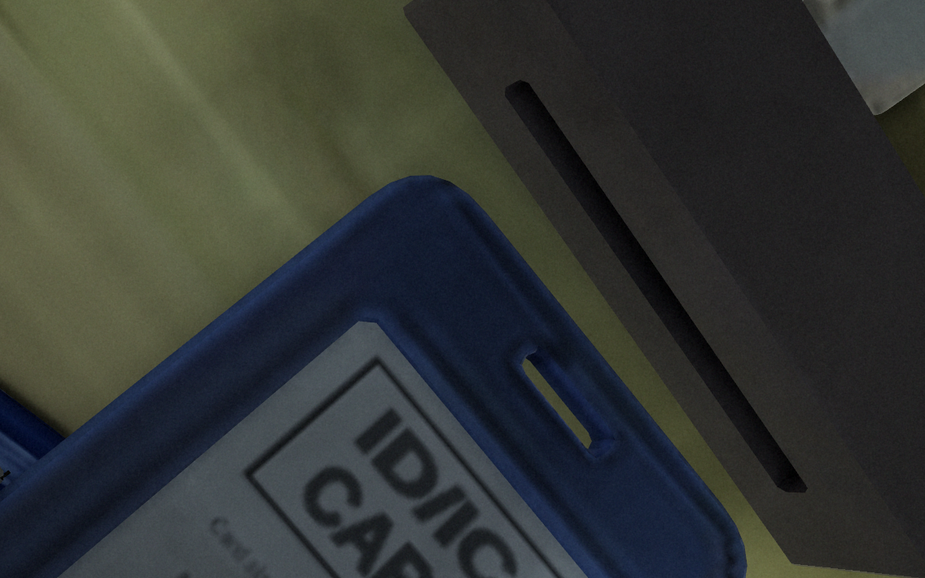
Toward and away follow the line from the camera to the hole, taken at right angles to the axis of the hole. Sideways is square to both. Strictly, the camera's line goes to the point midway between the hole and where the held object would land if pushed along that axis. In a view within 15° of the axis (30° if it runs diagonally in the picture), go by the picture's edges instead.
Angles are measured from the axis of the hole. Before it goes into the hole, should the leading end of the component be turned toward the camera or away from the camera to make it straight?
away
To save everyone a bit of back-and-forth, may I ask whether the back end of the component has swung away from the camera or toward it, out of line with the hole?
Away
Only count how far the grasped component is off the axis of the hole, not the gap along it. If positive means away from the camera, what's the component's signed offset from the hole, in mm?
-4.2 mm
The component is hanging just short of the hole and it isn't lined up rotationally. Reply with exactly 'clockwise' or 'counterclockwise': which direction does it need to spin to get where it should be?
clockwise
